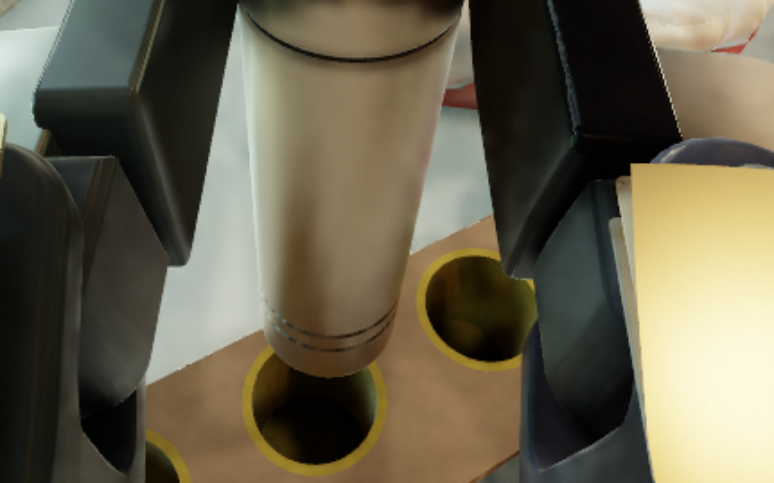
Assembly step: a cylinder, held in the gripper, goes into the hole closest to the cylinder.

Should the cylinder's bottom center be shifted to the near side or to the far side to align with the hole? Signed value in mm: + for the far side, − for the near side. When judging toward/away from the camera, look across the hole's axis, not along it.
-8.4
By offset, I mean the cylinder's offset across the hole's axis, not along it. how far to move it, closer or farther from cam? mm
closer, 8.4 mm
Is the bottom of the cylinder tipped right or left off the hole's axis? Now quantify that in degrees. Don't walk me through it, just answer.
0°
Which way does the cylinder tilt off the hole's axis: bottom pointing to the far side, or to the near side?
near side
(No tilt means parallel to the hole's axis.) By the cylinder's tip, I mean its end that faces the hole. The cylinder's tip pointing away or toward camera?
toward
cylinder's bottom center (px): (327, 315)
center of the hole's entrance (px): (314, 397)
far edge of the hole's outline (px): (318, 337)
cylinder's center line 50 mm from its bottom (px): (339, 148)
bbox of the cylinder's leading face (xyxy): [262, 258, 393, 379]
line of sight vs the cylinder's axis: 27°
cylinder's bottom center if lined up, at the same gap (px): (316, 356)
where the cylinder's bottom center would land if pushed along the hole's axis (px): (324, 359)
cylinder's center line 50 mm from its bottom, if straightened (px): (338, 158)
